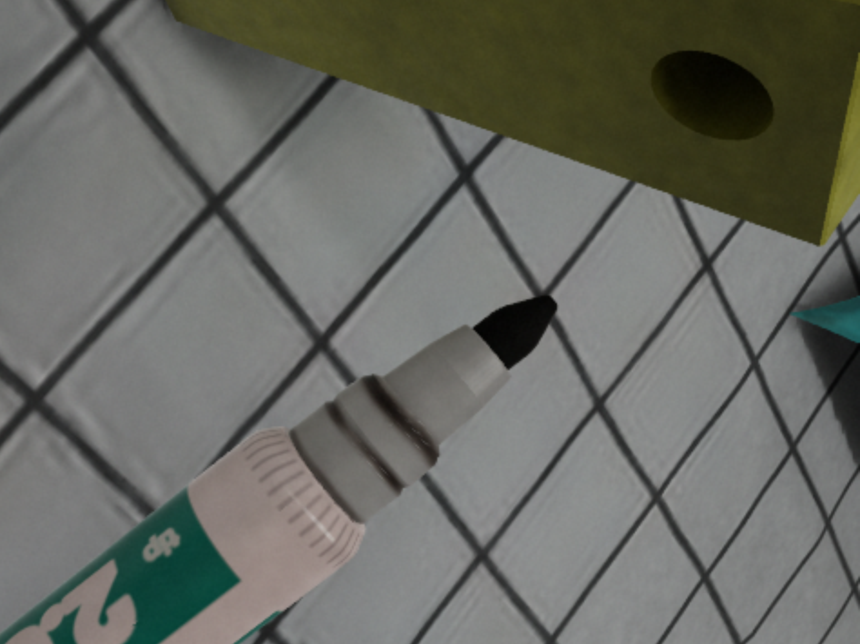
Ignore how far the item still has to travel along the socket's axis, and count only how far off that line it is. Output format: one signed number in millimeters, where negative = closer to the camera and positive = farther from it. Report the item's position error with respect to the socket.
2.2
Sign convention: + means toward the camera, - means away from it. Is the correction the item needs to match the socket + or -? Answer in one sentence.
The correction is +.
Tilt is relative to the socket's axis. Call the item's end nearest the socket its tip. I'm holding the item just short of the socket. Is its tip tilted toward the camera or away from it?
Toward the camera.
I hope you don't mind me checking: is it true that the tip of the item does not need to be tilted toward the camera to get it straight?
Yes
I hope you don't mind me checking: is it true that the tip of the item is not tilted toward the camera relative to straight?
No
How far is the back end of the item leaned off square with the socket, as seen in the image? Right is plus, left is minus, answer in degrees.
-15.7°
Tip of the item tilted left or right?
Right
